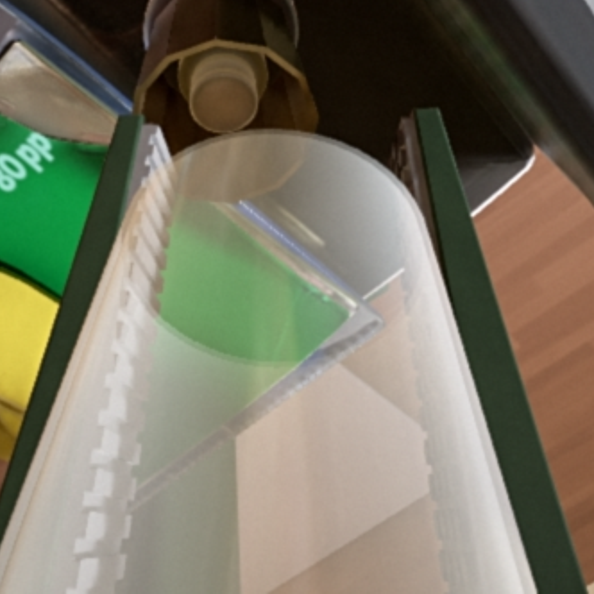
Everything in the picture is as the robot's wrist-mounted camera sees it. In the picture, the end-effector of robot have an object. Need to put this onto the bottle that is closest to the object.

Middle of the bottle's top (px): [225, 127]
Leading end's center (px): [273, 259]
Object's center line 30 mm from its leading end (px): [265, 482]
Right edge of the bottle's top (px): [318, 118]
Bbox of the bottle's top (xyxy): [129, 41, 316, 203]
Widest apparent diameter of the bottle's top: 188 px
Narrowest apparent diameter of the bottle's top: 162 px
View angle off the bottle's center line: 31.7°
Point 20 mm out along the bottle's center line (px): [227, 186]

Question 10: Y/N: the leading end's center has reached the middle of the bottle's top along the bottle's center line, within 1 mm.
No
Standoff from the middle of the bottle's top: 38.0 mm
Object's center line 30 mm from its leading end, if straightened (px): [303, 478]
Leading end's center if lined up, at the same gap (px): [230, 260]
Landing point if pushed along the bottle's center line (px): [255, 127]

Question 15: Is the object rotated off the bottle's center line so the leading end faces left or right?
Right

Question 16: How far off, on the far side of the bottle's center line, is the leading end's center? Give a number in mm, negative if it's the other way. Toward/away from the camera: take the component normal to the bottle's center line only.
0.7

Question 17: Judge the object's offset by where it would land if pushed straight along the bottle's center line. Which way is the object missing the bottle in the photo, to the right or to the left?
It's missing it to the right.

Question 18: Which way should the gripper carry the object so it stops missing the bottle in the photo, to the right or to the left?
It should carry it to the left.
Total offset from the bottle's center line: 6.7 mm
